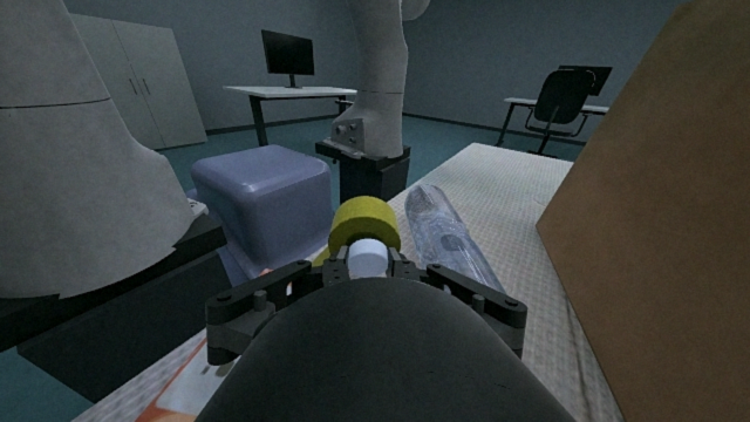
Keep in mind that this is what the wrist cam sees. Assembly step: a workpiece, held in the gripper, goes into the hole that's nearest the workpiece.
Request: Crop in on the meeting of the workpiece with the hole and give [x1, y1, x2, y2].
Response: [320, 200, 440, 320]
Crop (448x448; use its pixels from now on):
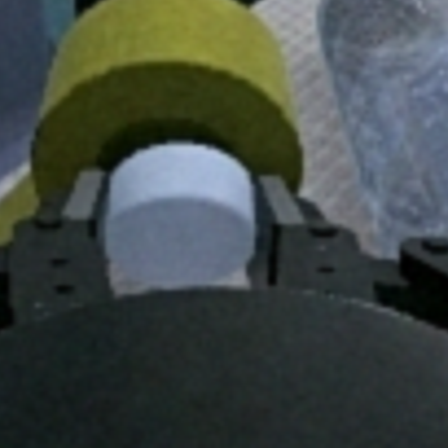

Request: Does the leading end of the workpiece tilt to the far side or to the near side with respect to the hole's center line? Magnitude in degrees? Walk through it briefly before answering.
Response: If it were straight, the workpiece would be seen about 42° from end-on
It's seen about 49° from end-on
Its tail end leans 49 - 42 = 7° to the far side, so its leading end points to the near side
=> Near side, 7 degrees

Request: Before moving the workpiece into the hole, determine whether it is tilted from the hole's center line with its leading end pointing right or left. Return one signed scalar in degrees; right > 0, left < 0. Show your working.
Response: Leading end at (180, 190)
10 mm back along its center line: (180, 227)
If it were straight, that would be at (179, 223)
The difference has a component of 0.6 px right
At about 4.74 px/mm, that's 0.6 / 4.74 = 0.1 mm
Its tail end leans asin(0.1 / 10) = 1° that way, so its leading end points left
=> -1

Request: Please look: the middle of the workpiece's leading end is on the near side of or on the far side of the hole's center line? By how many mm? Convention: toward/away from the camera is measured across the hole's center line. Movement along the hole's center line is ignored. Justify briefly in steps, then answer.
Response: Leading end at (180, 190), hole at (167, 174)
Gap along the axis ≈ 7.4 mm
Pushed straight in, it lands at (180, 168)
Its miss has a component of 5.8 px to the near side
Scale that way ≈ 3.35 px/mm
Offset = 5.8 / 3.35 = 1.7 mm
=> Near side, 1.7 mm

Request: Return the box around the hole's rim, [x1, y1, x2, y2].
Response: [95, 116, 238, 226]

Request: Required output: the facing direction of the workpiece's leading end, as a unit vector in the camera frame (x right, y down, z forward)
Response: [-0.02, -0.63, 0.78]

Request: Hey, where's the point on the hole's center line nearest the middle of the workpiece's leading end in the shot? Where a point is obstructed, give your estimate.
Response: (166, 196)
